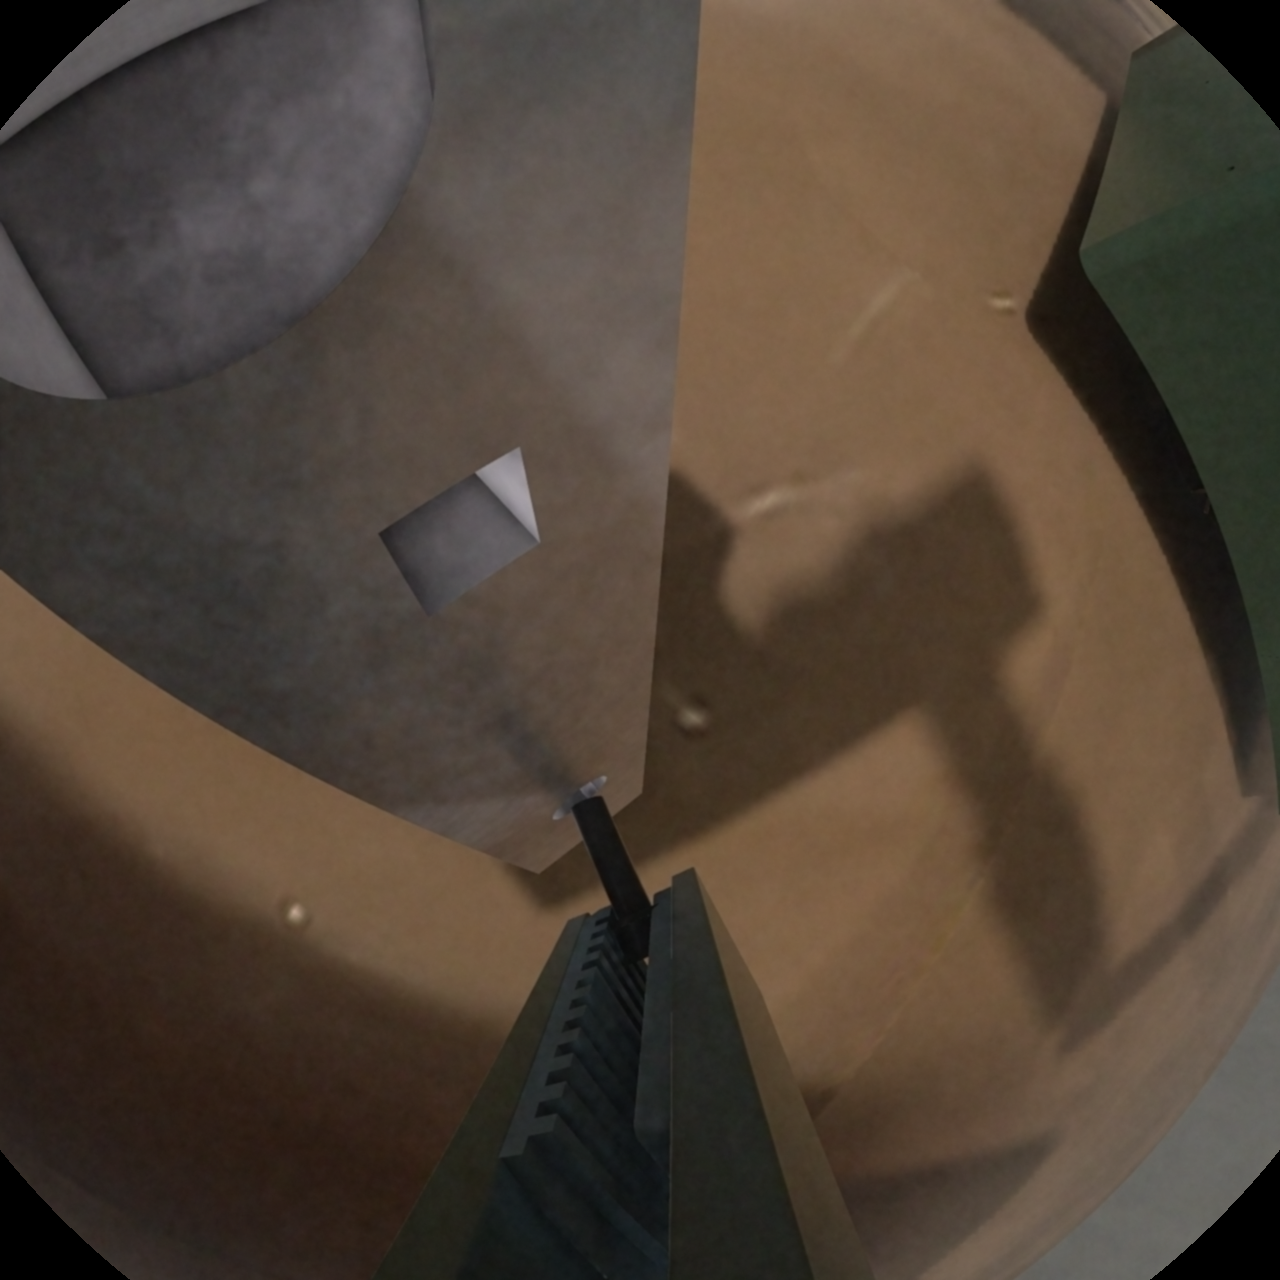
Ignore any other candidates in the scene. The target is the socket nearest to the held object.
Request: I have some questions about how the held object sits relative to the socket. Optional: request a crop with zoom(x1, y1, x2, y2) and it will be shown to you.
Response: zoom(510, 780, 760, 1030)
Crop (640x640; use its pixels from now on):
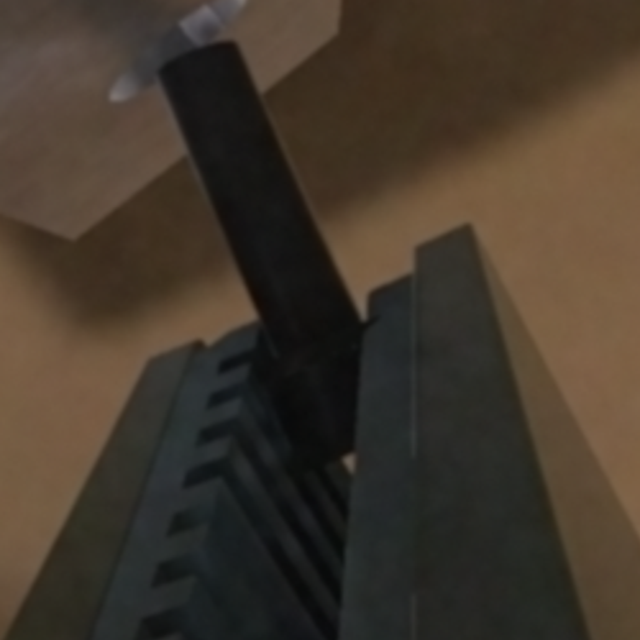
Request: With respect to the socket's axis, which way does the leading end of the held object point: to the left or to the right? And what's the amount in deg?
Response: Right, 16.0°
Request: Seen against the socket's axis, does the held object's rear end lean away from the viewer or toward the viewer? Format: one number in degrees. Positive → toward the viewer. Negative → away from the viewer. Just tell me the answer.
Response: +4.2
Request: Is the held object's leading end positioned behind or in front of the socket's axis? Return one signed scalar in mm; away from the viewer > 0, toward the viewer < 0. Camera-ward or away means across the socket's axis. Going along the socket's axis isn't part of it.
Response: -2
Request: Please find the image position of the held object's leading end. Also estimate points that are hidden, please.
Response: (196, 59)
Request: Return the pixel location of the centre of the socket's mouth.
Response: (179, 46)
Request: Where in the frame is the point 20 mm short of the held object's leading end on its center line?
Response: (344, 393)
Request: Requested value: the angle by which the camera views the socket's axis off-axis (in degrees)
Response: 78.4°
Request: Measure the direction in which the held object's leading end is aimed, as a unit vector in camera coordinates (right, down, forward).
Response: [-0.40, -0.79, 0.46]
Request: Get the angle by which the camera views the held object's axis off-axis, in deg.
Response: 75.6°
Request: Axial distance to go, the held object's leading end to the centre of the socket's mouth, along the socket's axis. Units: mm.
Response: 2 mm
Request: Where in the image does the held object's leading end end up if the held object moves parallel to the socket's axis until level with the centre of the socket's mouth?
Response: (178, 37)
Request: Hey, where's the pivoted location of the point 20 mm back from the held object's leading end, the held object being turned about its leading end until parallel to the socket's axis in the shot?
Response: (435, 337)
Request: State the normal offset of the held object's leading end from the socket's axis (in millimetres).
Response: 2 mm
